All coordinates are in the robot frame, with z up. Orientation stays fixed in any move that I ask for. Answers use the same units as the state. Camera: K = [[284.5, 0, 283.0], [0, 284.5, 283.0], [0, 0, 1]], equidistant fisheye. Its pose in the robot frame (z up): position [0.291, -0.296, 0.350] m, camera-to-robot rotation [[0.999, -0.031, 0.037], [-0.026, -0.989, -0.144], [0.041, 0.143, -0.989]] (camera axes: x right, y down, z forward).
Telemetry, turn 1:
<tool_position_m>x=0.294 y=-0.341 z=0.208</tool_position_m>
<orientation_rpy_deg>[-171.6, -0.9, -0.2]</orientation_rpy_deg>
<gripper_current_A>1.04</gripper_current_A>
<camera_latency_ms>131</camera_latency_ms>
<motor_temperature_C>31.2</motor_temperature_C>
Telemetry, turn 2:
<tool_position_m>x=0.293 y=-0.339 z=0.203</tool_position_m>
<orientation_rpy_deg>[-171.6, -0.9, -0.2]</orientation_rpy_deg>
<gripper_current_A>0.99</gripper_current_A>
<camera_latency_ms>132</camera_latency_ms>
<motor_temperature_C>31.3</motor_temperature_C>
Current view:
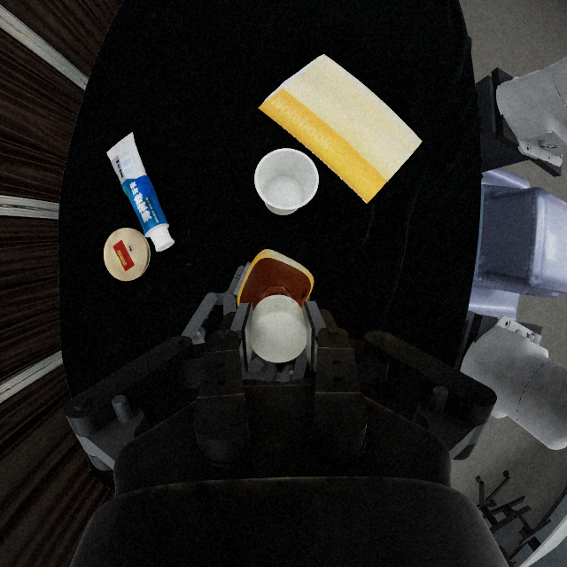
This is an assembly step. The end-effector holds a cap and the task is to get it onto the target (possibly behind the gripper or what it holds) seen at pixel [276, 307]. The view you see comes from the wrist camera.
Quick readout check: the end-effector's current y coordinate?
-0.339
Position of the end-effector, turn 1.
x=0.294 y=-0.341 z=0.208
